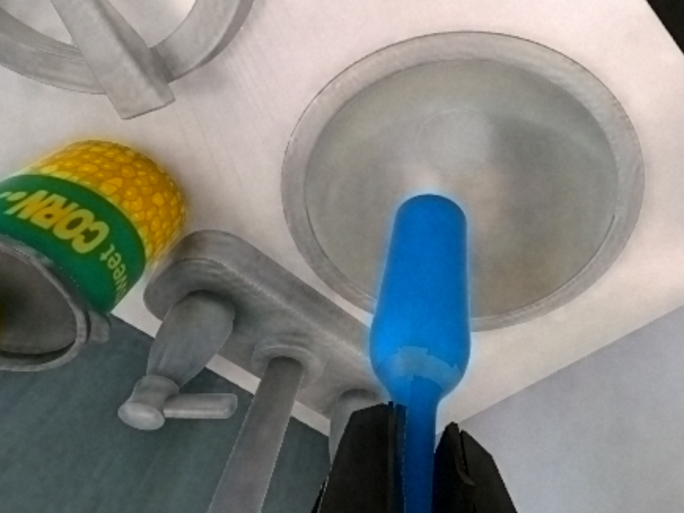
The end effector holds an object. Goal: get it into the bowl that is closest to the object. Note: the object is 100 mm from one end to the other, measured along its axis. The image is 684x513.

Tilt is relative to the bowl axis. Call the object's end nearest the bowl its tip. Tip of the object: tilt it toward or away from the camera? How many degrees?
Away, 3°
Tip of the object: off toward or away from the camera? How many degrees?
Toward, 3°
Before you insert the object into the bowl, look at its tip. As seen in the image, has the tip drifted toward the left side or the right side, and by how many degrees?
The right side, 4 degrees
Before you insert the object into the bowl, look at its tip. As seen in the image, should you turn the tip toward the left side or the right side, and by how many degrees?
The left side, 4 degrees
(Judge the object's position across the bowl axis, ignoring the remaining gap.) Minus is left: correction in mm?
13.2 mm
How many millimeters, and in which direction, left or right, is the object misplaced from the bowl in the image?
13.2 mm, left
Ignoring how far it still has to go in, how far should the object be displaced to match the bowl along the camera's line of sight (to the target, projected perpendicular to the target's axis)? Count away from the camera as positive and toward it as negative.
+1.5 mm
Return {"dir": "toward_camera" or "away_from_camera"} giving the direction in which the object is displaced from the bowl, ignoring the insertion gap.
{"dir": "toward_camera"}
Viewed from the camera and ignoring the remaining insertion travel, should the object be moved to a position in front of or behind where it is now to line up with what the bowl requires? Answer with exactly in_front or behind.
behind
